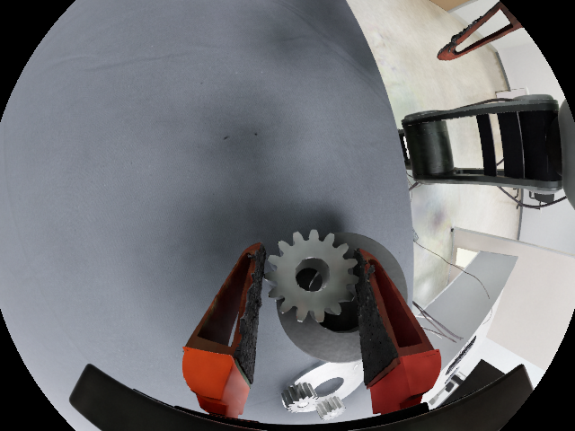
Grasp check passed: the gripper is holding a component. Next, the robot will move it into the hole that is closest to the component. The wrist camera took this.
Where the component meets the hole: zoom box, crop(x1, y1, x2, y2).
crop(240, 190, 470, 420)
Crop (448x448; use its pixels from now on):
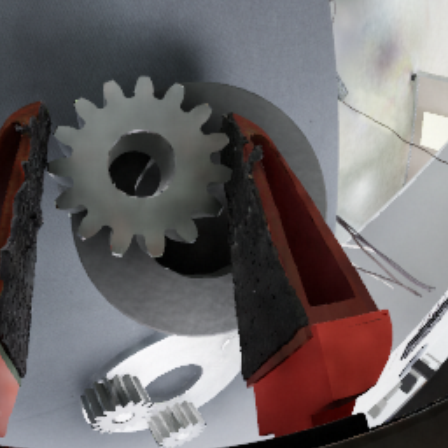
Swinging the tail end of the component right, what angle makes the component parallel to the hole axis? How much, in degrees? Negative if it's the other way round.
-3
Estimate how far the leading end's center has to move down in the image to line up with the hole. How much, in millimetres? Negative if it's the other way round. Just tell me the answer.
8.9
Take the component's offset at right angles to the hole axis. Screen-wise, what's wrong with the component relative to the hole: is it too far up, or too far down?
It's too far up on the screen.
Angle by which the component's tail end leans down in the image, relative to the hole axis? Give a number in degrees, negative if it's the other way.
3
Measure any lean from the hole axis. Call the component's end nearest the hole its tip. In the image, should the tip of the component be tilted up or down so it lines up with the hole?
down
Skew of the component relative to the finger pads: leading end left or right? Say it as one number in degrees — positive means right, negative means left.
0
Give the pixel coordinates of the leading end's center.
(133, 177)
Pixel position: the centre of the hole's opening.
(206, 205)
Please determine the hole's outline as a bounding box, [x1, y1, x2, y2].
[131, 134, 275, 277]
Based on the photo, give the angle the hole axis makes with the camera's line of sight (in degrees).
12°
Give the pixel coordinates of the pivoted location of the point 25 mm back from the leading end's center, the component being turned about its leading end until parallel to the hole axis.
(136, 158)
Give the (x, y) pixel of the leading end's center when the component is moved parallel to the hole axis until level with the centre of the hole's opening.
(133, 179)
